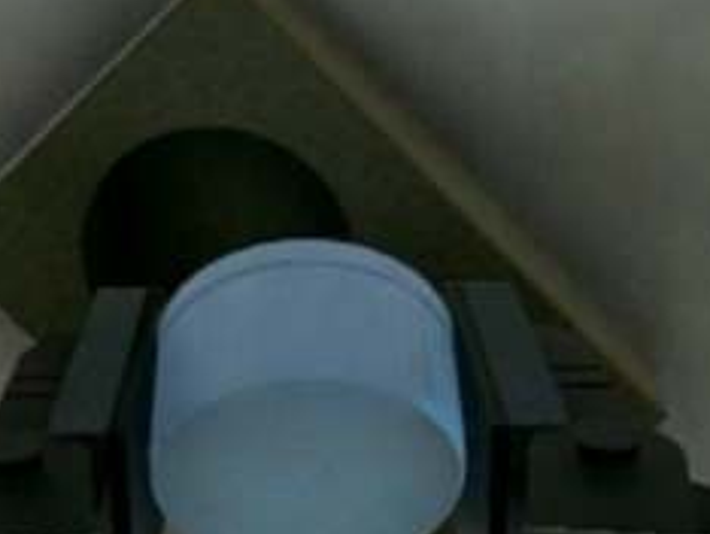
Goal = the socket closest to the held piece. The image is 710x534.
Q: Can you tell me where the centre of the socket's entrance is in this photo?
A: (216, 257)
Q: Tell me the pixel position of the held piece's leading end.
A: (305, 348)
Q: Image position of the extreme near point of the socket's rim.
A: (251, 132)
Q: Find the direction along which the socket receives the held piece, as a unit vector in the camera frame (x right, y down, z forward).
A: [0.09, -0.40, 0.91]
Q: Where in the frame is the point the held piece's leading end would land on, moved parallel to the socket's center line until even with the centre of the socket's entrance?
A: (324, 257)
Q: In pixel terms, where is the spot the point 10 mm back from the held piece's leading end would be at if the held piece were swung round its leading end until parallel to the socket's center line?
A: (295, 395)
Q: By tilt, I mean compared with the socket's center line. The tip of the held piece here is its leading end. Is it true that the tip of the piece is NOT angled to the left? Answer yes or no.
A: no
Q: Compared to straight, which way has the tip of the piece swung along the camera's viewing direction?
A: Toward the camera
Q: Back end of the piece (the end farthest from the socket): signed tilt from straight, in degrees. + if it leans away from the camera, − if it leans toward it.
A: 17°
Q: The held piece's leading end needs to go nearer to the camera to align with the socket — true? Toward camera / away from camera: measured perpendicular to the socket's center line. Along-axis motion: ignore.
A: no
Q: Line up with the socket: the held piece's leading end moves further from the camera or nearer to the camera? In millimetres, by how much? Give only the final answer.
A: 3.9 mm further
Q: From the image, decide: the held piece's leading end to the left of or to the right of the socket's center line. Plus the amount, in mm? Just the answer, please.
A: 12.2 mm right
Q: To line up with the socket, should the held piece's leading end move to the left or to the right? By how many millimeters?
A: 12.2 mm left
